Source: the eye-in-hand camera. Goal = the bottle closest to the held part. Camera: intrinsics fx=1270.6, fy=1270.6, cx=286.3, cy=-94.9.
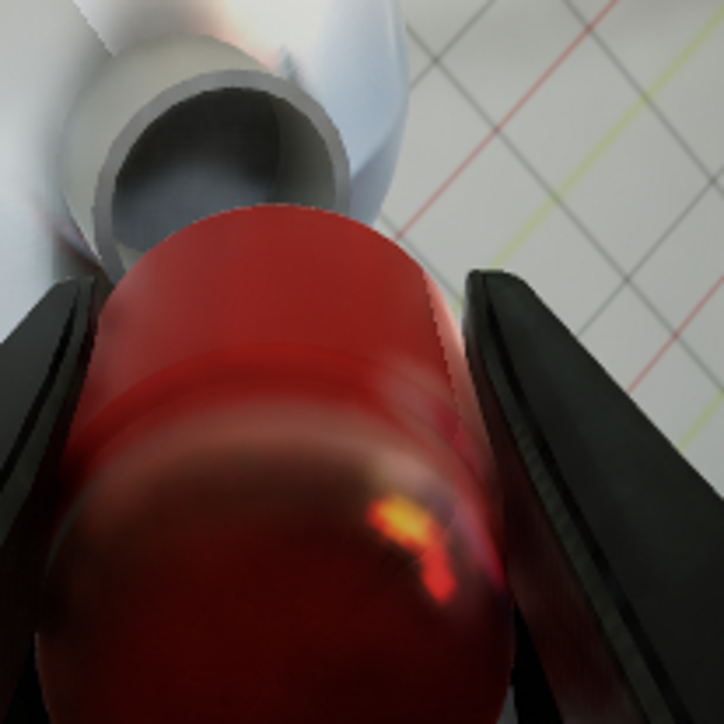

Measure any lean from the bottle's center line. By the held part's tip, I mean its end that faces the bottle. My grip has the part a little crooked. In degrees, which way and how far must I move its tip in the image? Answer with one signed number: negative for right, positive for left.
19.4°
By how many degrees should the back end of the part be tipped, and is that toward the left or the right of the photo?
19.4°, toward the right.
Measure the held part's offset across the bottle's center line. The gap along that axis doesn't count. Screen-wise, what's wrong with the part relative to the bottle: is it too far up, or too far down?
It's too far down on the screen.
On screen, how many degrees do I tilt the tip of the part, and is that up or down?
3.8°, down
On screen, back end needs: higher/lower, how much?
Higher, 3.8°
